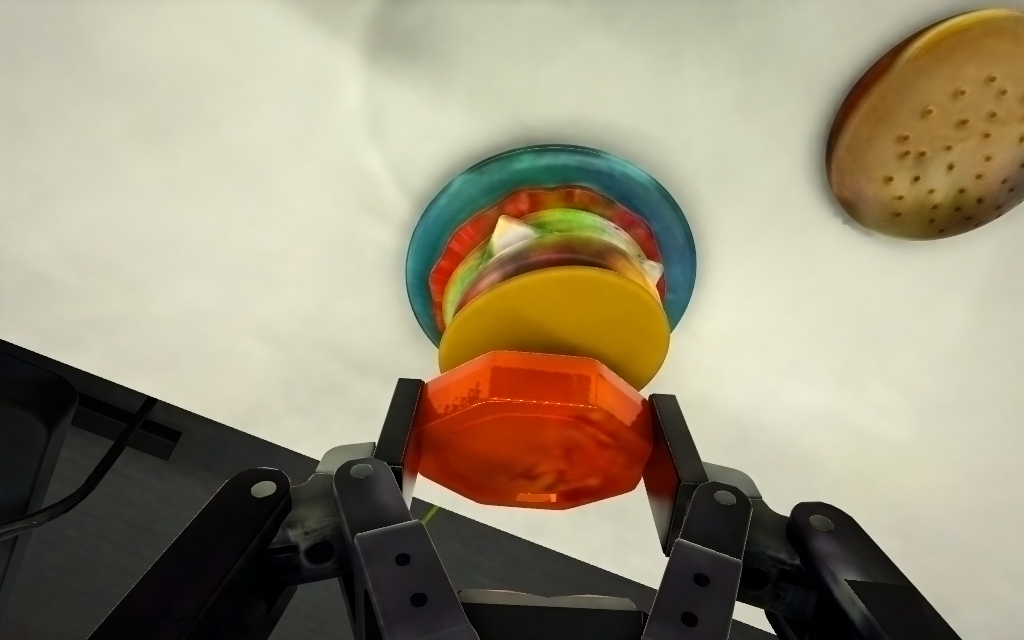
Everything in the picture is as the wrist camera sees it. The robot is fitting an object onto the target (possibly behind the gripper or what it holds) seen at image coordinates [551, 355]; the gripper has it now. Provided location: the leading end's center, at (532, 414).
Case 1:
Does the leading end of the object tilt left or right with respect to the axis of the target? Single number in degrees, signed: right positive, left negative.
+2
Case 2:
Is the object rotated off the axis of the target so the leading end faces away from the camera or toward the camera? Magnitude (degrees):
14° toward
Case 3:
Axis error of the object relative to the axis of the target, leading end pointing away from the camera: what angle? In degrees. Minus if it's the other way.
-14
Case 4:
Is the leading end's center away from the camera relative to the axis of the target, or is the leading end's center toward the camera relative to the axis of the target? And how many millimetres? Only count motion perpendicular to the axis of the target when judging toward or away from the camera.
3.9 mm away
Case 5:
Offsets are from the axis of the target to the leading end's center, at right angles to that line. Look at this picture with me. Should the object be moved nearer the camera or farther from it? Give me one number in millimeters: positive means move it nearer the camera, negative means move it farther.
+3.9 mm
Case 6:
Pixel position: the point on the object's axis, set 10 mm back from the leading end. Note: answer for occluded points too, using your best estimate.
(531, 446)
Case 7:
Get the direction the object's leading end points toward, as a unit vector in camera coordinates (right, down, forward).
[0.05, -0.78, 0.62]
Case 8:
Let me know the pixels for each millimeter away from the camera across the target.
2.5
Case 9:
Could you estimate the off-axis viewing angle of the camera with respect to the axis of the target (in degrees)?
40
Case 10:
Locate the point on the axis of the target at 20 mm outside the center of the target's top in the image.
(553, 401)
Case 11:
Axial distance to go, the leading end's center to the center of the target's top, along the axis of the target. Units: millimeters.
21.0 mm
